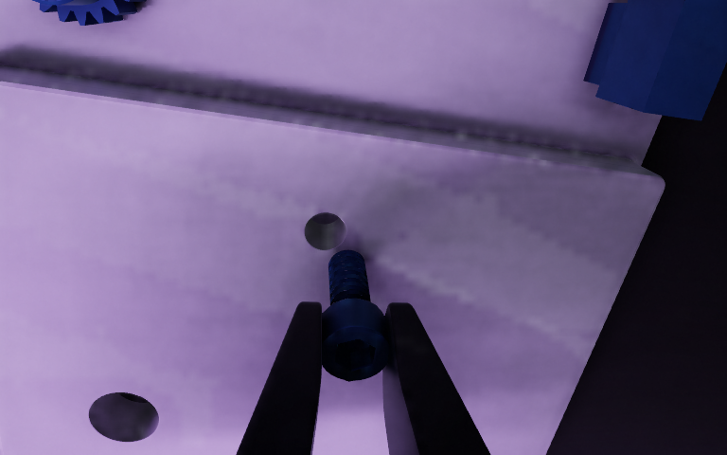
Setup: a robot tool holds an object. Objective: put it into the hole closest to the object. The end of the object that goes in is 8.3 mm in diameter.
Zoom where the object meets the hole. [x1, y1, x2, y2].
[180, 170, 410, 400]
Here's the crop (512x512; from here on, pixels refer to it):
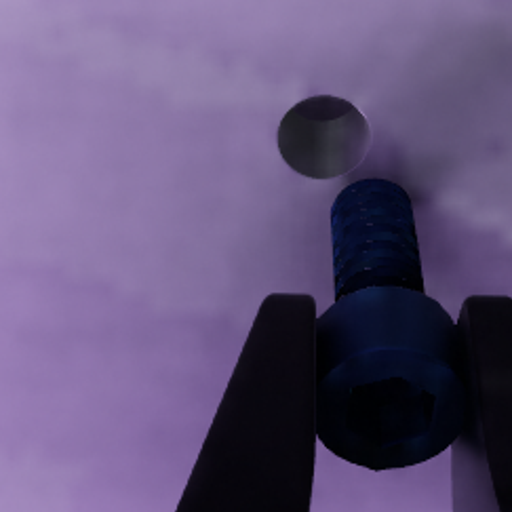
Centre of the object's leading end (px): x=371, y=209
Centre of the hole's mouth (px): x=324, y=138
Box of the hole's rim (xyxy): [278, 96, 369, 178]
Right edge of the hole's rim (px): x=369, y=134
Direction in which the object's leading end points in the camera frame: [-0.08, -0.49, 0.87]
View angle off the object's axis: 33.7°
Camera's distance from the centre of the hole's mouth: 10.7 cm
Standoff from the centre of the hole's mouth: 1.6 mm
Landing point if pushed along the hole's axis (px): x=370, y=201

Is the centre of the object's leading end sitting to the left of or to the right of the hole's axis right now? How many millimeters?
Right, 4.1 mm

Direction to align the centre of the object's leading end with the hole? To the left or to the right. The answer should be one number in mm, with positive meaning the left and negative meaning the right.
+4.1

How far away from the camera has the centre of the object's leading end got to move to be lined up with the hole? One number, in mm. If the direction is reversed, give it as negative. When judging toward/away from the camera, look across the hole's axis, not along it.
-7.6

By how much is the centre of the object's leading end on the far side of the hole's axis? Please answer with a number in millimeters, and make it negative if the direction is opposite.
+7.6

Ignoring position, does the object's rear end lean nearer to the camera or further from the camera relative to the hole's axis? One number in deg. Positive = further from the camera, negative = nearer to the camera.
+4.3

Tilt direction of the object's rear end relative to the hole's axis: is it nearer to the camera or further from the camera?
Further
